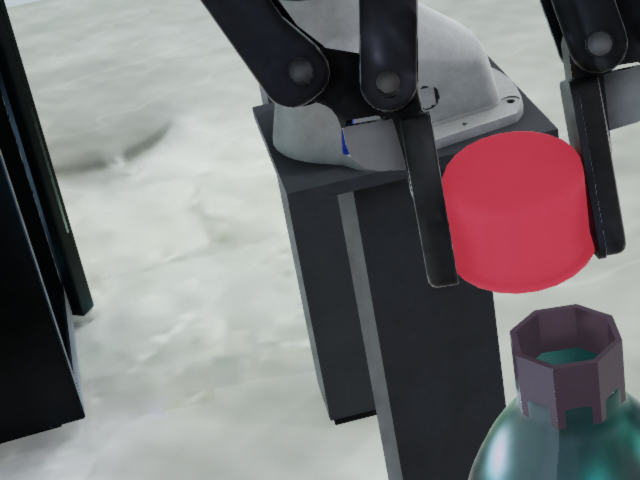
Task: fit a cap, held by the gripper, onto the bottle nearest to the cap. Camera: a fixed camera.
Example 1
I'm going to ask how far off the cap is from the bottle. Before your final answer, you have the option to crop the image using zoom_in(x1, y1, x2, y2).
zoom_in(300, 100, 640, 440)
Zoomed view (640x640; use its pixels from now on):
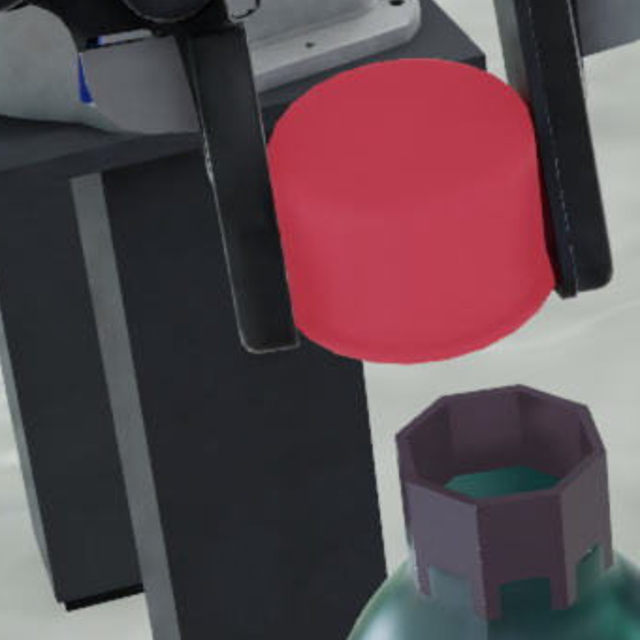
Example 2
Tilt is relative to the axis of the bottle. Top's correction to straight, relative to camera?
10° away from the camera.
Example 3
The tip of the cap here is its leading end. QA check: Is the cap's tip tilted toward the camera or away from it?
The tip is tilted 10° away from the camera.
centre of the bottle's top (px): (497, 442)
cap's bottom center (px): (417, 272)
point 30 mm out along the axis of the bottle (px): (480, 230)
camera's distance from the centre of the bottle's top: 29.3 cm
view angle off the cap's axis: 50 degrees
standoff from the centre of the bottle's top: 25.6 mm
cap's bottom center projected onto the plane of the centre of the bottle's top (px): (434, 450)
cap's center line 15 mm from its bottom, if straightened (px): (406, 159)
